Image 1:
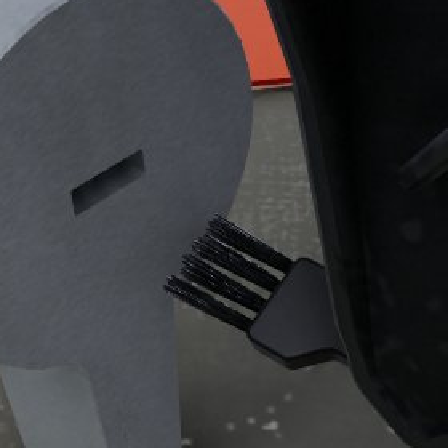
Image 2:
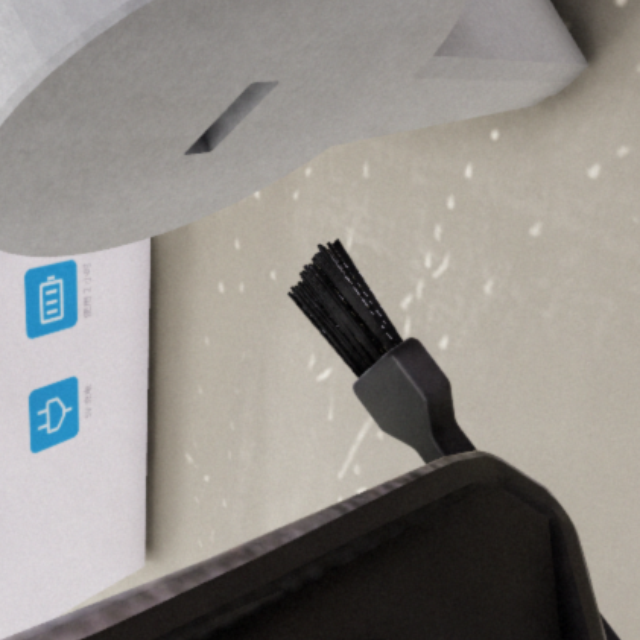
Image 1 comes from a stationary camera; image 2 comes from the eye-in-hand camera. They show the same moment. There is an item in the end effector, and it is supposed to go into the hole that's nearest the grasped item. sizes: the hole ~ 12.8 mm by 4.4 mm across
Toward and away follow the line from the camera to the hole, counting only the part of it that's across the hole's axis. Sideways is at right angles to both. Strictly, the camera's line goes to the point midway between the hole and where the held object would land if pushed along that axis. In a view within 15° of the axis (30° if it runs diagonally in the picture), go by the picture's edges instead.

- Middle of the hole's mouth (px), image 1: (108, 182)
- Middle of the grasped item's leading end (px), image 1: (187, 251)
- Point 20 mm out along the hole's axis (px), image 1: (216, 243)
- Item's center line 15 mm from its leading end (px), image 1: (289, 307)
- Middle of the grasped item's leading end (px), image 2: (307, 262)
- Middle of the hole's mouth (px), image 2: (230, 119)
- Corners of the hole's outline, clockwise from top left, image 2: (251, 82), (281, 80), (211, 151), (182, 155)
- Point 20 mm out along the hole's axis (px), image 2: (320, 286)
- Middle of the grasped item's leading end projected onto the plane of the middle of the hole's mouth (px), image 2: (234, 127)
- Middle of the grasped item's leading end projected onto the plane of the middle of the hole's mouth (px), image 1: (101, 200)
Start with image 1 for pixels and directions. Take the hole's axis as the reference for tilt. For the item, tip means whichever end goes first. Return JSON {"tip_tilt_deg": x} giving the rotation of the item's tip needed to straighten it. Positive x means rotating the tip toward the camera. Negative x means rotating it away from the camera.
{"tip_tilt_deg": -8}
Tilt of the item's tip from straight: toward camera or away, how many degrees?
Toward, 8°
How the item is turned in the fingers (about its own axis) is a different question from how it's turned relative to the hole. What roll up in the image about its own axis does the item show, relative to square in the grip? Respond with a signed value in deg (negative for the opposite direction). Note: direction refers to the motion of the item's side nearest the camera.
-26
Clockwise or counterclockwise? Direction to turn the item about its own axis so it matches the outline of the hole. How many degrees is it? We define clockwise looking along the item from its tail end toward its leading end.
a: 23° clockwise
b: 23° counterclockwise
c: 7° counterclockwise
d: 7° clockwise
a
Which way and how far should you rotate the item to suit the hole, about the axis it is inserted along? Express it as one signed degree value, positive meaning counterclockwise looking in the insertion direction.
-23°
